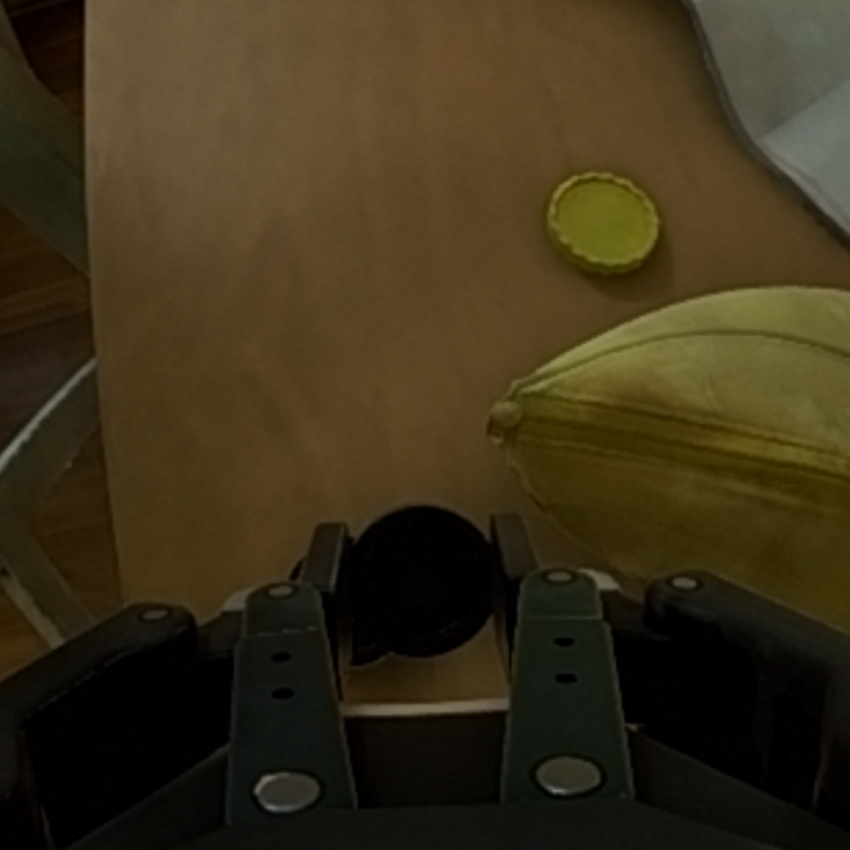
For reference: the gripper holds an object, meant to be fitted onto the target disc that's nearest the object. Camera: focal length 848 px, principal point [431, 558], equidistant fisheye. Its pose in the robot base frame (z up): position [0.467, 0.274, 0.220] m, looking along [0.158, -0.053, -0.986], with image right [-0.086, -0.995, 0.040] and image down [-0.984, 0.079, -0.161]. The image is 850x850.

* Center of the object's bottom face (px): [420, 575]
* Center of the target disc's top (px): [349, 601]
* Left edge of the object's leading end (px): [345, 575]
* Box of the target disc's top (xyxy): [283, 537, 414, 667]
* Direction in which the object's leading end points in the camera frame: [-0.06, -0.19, 0.98]
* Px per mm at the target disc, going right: 4.2
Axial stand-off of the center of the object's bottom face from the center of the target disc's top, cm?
Can't tell exactly when looking along the axis: roughly 1.20 to 3.30 cm. A side view would settle it.
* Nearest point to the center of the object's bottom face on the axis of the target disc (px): [341, 587]
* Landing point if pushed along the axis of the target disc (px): [417, 591]
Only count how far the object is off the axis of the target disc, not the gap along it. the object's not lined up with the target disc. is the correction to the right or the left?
to the left
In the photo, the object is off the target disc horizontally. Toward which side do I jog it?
The left side
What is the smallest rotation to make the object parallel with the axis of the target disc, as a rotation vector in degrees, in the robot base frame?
[1, 21, 0]
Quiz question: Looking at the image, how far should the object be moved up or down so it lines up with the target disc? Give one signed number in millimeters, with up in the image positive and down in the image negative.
-2.6 mm
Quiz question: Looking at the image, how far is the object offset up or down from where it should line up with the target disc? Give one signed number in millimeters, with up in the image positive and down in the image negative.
+2.6 mm
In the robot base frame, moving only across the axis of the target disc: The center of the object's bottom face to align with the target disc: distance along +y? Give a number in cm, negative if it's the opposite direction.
1.65
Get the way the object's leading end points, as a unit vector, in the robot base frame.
[0.35, -0.01, -0.94]
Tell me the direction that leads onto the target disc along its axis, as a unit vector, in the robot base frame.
[0.00, 0.00, -1.00]
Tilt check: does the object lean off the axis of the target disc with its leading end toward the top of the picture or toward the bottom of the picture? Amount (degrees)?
20.5 degrees up
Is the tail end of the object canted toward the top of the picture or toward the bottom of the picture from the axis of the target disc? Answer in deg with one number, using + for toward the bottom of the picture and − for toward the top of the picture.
20.5
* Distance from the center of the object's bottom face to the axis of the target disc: 1.66 cm
